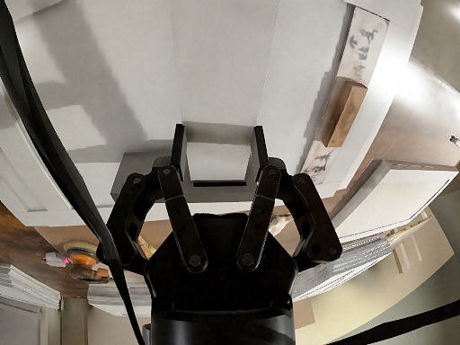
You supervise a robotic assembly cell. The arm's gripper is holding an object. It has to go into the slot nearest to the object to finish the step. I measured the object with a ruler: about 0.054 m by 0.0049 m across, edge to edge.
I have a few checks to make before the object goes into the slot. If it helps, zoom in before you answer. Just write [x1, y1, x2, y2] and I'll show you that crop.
[90, 0, 340, 250]
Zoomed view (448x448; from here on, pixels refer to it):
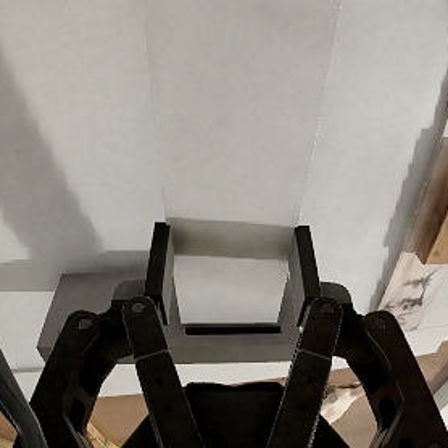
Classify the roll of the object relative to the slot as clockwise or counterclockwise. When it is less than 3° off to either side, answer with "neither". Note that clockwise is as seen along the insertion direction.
neither
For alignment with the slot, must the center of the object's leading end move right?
yes
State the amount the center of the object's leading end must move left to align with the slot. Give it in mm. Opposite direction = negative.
-2.7
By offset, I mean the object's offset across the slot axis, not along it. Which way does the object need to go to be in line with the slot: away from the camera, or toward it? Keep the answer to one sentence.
It needs to go toward the camera.
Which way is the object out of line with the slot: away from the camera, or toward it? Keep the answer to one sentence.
It is out of line away from the camera.
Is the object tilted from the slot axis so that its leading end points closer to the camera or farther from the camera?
farther
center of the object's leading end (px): x=229, y=319
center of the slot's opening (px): x=233, y=330
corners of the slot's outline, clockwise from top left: x=185, y=327, x=280, y=326, x=281, y=333, x=184, y=335
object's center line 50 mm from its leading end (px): x=230, y=261
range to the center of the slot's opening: 22.0 cm
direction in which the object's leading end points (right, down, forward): [-0.06, 0.55, 0.83]
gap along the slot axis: 4.2 mm
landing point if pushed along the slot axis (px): x=228, y=324
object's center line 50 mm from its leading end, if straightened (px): x=231, y=249
